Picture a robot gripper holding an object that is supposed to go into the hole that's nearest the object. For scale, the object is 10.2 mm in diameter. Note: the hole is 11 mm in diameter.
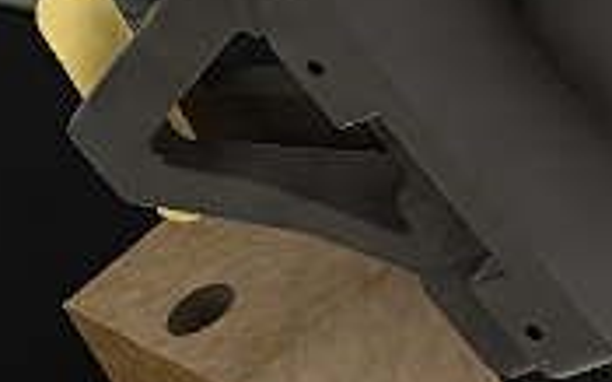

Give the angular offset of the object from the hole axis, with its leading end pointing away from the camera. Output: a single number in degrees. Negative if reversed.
-1
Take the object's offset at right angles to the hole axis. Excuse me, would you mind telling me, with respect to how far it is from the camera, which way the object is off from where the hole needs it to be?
Too near the camera
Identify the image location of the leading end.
(198, 209)
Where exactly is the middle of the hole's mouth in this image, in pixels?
(200, 309)
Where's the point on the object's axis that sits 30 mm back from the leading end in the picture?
(93, 41)
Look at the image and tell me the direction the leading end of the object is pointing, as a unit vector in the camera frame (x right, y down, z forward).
[0.48, 0.73, 0.49]
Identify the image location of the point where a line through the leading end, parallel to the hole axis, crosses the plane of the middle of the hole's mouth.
(248, 287)
